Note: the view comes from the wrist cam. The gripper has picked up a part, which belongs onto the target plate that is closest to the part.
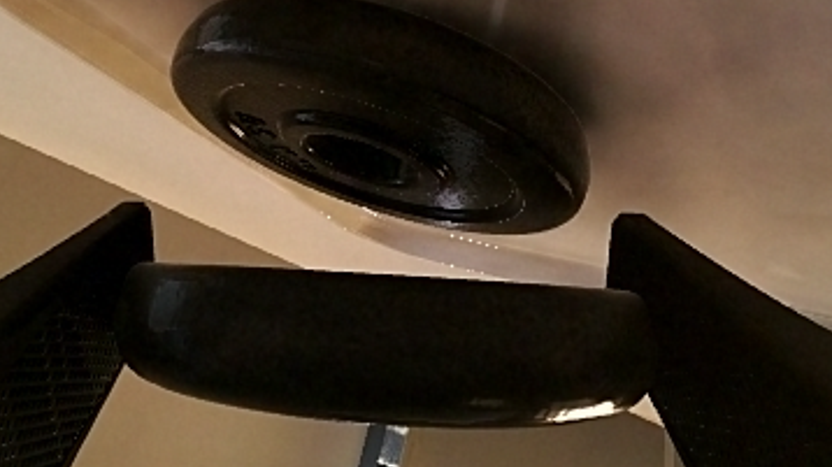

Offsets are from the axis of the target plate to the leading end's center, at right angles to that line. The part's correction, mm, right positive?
-11 mm

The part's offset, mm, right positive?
11 mm

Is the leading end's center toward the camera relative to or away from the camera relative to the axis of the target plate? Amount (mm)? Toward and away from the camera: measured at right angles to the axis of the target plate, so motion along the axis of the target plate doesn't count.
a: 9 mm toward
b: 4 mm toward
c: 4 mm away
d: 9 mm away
b

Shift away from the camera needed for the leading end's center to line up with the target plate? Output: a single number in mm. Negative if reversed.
+4

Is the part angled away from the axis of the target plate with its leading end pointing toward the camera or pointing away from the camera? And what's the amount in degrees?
5 degrees toward

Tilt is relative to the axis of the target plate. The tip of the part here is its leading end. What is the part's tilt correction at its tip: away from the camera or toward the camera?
The tip needs 5° away from the camera.

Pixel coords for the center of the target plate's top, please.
(357, 164)

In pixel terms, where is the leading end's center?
(380, 276)

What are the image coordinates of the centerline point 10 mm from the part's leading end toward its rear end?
(378, 335)

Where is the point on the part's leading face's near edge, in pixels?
(408, 274)

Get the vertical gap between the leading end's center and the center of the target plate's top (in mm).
21

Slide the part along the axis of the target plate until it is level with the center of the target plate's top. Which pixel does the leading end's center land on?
(408, 176)

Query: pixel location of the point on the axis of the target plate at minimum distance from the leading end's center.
(325, 259)
